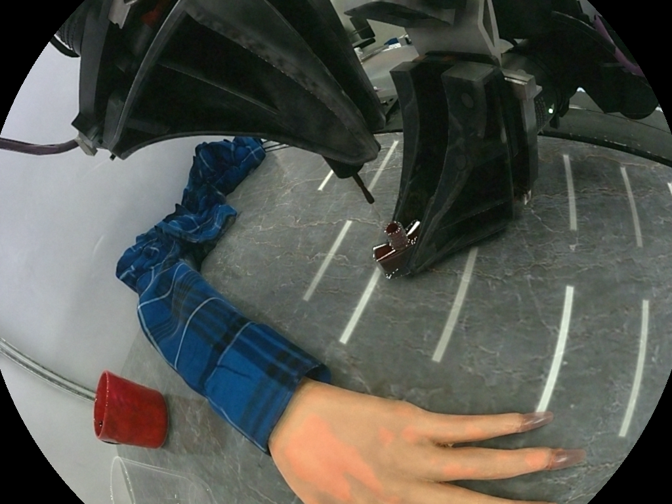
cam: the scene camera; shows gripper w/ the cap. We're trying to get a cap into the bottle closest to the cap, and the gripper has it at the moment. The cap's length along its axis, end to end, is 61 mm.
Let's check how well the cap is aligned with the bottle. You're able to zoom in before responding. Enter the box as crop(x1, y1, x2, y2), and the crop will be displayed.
crop(330, 140, 430, 240)
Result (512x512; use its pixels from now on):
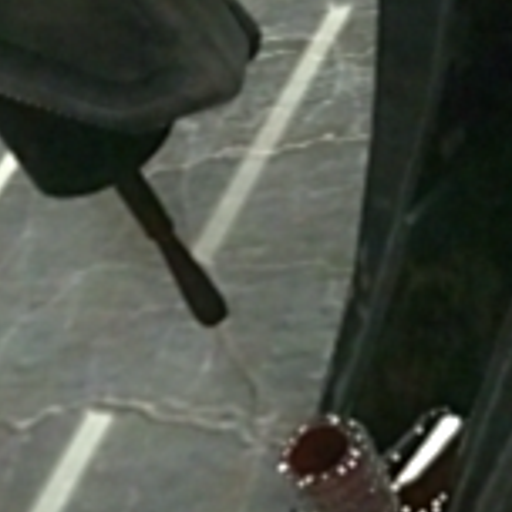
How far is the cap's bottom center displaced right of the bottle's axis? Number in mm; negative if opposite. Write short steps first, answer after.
Bottom at [215, 318], bottle at [318, 449]
Gap along the axis ≈ 22.8 mm
Pushed straight in, it lands at [291, 448]
Its miss has a component of 22.7 px left
Scale that way ≈ 8.6 px/mm
Offset = 22.7 / 8.6 = 2.6 mm
Answer: -2.6
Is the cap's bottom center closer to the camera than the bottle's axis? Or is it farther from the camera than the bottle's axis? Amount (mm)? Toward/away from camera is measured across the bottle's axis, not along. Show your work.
Bottom at [215, 318], bottle at [318, 449]
Gap along the axis ≈ 22.8 mm
Pushed straight in, it lands at [291, 448]
Its miss has a component of 14.1 px farther from the camera
Scale that way ≈ 6.32 px/mm
Offset = 14.1 / 6.32 = 2.2 mm
Answer: 2.2 mm farther
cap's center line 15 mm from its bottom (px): [151, 218]
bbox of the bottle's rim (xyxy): [289, 424, 348, 475]
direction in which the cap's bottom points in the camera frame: [0.50, 0.51, 0.69]
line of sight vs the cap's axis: 50°
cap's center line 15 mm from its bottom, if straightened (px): [153, 216]
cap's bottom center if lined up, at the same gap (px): [244, 317]
